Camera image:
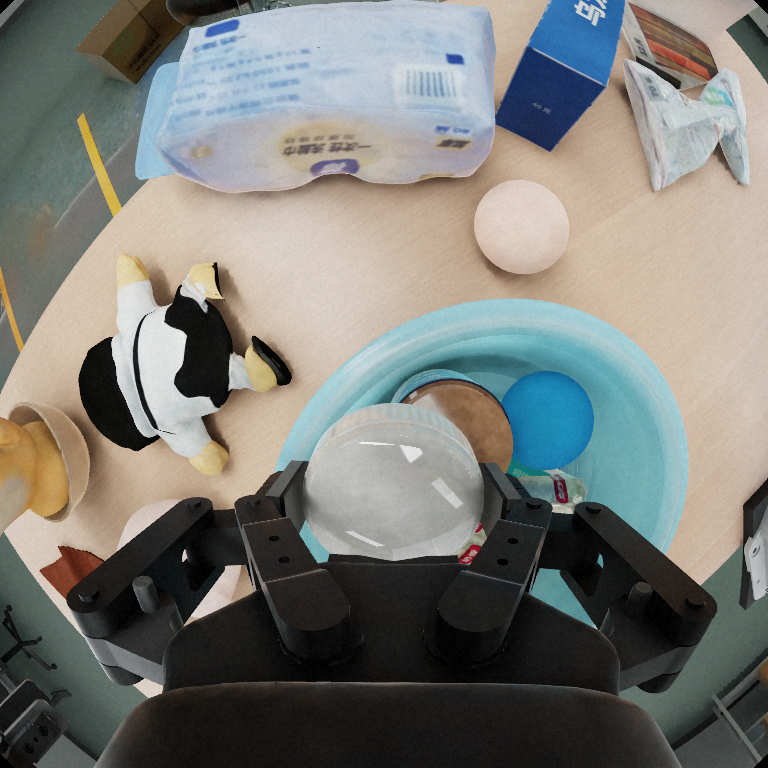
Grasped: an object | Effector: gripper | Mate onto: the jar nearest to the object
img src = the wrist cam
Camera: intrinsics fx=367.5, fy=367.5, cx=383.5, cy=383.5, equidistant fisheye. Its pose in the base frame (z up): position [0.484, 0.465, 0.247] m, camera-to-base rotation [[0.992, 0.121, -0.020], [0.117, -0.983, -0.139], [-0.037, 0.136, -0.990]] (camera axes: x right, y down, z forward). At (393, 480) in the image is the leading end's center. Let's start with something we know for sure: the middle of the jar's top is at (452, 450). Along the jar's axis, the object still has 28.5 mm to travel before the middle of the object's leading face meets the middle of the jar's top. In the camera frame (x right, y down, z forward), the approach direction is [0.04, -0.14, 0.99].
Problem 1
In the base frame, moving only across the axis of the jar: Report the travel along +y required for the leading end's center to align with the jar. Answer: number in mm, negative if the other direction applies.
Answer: 7

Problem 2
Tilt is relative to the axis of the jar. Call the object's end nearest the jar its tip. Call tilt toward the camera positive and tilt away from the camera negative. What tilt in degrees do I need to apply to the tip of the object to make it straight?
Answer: -11°

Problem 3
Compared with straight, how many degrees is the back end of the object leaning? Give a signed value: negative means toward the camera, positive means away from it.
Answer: +11°

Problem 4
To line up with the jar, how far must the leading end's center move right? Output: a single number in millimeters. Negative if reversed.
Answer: 29

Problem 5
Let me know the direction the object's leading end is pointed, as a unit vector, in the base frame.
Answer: [-0.03, 0.19, -0.98]

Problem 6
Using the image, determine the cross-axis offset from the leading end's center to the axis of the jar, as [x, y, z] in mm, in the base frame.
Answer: [28.2, 6.8, 0.0]

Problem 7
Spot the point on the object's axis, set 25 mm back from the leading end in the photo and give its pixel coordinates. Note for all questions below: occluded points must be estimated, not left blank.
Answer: (393, 518)

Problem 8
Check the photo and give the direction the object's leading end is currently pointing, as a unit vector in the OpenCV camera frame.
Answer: [0.02, -0.33, 0.94]

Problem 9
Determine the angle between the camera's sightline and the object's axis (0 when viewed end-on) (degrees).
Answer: 34°

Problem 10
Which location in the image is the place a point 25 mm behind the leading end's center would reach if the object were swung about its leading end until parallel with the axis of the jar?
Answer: (392, 507)

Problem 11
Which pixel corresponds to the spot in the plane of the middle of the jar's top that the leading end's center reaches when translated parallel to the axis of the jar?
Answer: (394, 457)
